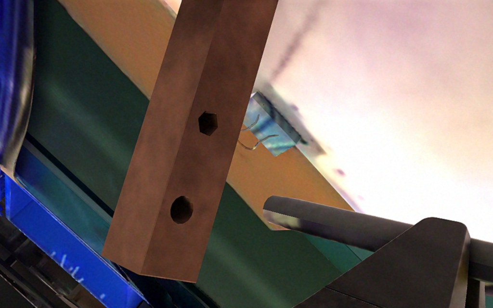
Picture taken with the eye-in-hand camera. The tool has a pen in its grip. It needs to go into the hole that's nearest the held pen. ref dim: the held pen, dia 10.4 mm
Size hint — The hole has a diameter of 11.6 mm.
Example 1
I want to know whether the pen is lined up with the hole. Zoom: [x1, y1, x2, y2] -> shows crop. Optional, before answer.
[80, 8, 380, 308]
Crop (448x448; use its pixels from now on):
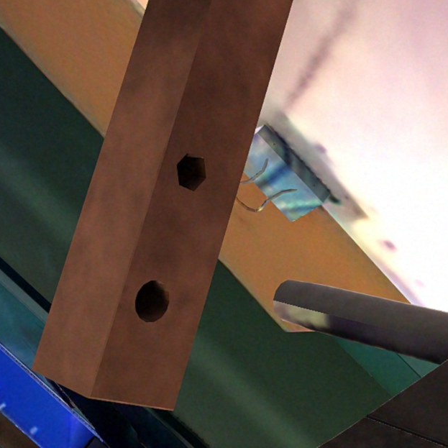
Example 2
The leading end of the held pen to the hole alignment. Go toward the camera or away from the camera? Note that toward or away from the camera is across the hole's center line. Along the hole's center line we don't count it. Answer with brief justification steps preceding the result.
Leading end at [284, 299], hole at [152, 301]
Gap along the axis ≈ 43.5 mm
Pushed straight in, it lands at [168, 270]
Its miss has a component of 6.7 px away from the camera
Scale that way ≈ 2.89 px/mm
Offset = 6.7 / 2.89 = 2.3 mm
Answer: Toward
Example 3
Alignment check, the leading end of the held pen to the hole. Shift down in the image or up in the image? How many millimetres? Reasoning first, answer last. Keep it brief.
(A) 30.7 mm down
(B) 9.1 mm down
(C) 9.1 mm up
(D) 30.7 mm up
Leading end at [284, 299], hole at [152, 301]
Gap along the axis ≈ 43.5 mm
Pushed straight in, it lands at [168, 270]
Its miss has a component of 33.9 px up in the image
Scale that way ≈ 3.74 px/mm
Offset = 33.9 / 3.74 = 9.1 mm
Answer: B
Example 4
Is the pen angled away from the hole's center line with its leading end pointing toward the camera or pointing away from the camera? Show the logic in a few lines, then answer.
If it were straight, the pen would be seen about 48° from end-on
It's seen about 44° from end-on
Its rear end leans 48 - 44 = 4° toward the camera, so its leading end points away from the camera
Answer: Away
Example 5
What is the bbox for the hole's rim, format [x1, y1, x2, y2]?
[135, 280, 169, 322]
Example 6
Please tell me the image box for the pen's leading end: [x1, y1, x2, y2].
[269, 279, 299, 319]
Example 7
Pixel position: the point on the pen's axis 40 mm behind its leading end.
[426, 334]
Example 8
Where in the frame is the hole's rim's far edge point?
[168, 305]
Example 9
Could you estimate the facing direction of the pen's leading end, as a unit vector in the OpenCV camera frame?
[-0.64, -0.08, 0.76]
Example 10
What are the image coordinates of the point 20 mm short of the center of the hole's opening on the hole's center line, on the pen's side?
[201, 315]
